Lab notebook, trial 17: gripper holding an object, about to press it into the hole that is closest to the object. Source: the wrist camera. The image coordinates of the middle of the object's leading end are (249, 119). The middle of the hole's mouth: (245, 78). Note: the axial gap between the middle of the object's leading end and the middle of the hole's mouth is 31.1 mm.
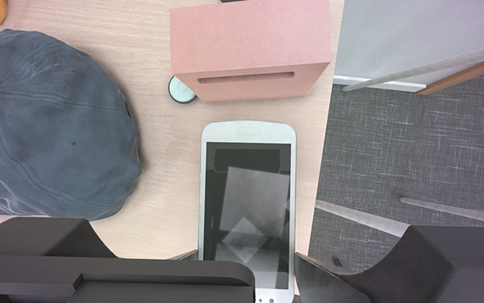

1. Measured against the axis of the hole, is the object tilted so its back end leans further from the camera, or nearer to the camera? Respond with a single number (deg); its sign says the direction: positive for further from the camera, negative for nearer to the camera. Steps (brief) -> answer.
If it were straight, the object would be seen about 80° from end-on
It's seen about 80° from end-on
Its back end leans 80 - 80 = 0°
Final answer: 0

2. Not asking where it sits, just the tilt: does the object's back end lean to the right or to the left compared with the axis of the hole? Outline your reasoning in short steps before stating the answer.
Leading end at (249, 119)
50 mm back along its center line: (247, 190)
If it were straight, that would be at (251, 190)
The difference has a component of 3.9 px to the left
At about 1.42 px/mm, that's 3.9 / 1.42 = 2.7 mm
Its back end leans asin(2.7 / 50) = 3° that way, so its leading end points to the right
Final answer: left
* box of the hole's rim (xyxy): [197, 71, 295, 83]
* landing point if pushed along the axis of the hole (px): (247, 76)
